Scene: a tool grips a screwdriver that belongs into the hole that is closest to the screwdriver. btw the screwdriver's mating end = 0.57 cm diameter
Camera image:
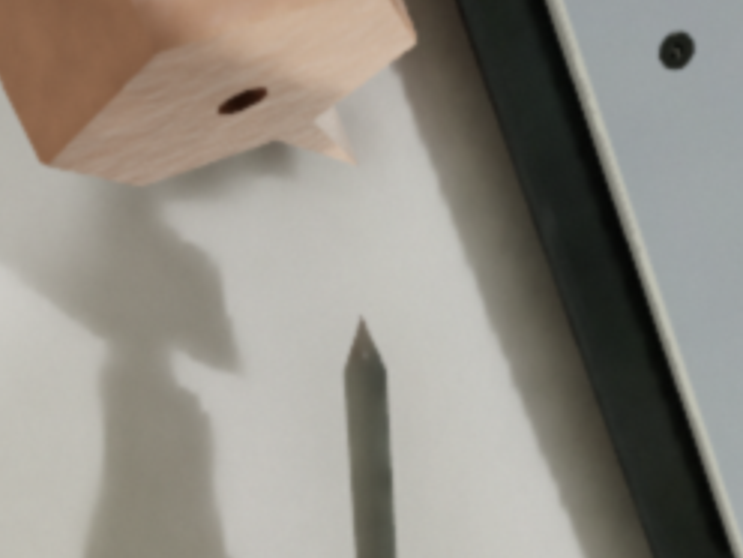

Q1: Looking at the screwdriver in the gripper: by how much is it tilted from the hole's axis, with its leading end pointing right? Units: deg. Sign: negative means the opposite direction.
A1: +21
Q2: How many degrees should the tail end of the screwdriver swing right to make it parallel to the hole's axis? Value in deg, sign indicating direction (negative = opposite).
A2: +21
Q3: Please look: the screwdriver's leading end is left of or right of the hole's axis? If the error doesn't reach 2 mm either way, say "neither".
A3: Right
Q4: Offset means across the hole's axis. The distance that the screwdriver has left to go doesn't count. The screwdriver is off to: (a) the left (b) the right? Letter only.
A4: b
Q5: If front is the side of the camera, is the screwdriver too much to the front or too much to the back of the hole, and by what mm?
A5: Too much to the back, 2.2 mm.
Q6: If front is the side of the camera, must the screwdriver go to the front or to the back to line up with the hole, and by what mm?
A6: To the front, 2.2 mm.
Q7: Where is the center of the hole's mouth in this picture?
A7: (242, 101)
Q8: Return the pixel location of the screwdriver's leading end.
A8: (361, 314)
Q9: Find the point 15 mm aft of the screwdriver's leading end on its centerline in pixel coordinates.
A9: (368, 433)
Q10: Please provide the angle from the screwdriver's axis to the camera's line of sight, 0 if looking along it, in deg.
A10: 88
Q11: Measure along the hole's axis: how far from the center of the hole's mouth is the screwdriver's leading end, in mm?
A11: 27.3 mm
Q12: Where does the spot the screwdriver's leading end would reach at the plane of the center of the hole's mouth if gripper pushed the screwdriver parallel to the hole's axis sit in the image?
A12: (268, 96)
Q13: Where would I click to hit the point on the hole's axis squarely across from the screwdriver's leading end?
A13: (338, 323)
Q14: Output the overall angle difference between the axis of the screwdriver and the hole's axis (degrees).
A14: 21
